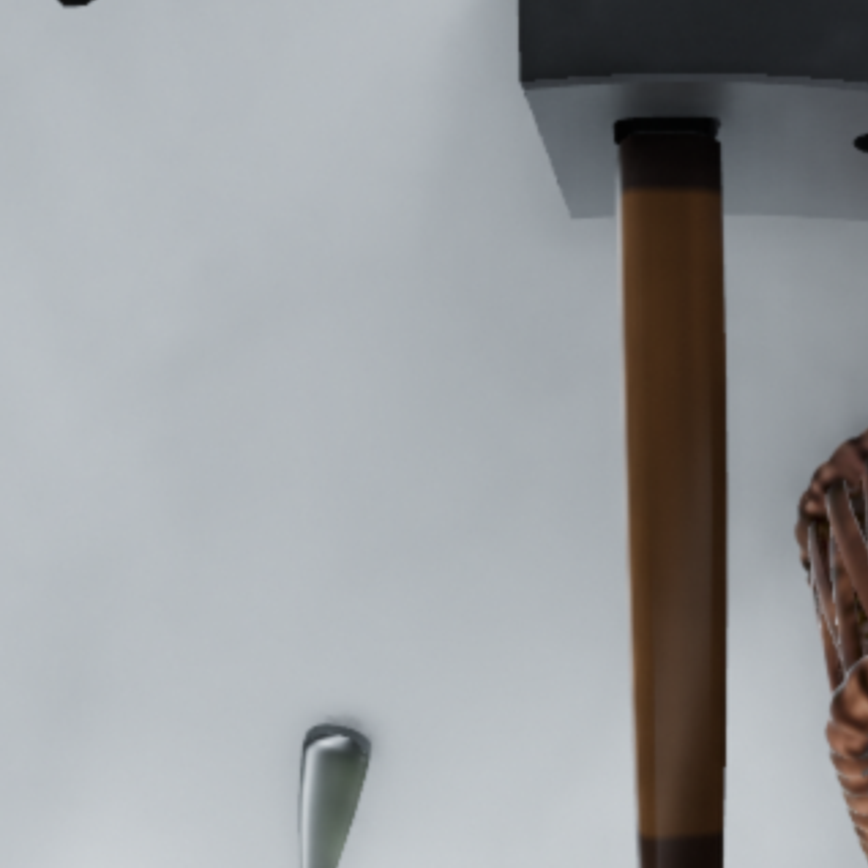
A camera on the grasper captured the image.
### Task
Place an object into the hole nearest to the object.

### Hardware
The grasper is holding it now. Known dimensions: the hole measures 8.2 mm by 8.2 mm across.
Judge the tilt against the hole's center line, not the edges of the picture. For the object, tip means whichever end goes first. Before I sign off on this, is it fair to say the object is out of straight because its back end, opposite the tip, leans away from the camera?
No

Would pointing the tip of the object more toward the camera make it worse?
No

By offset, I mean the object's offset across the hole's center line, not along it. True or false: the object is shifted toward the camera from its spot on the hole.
True
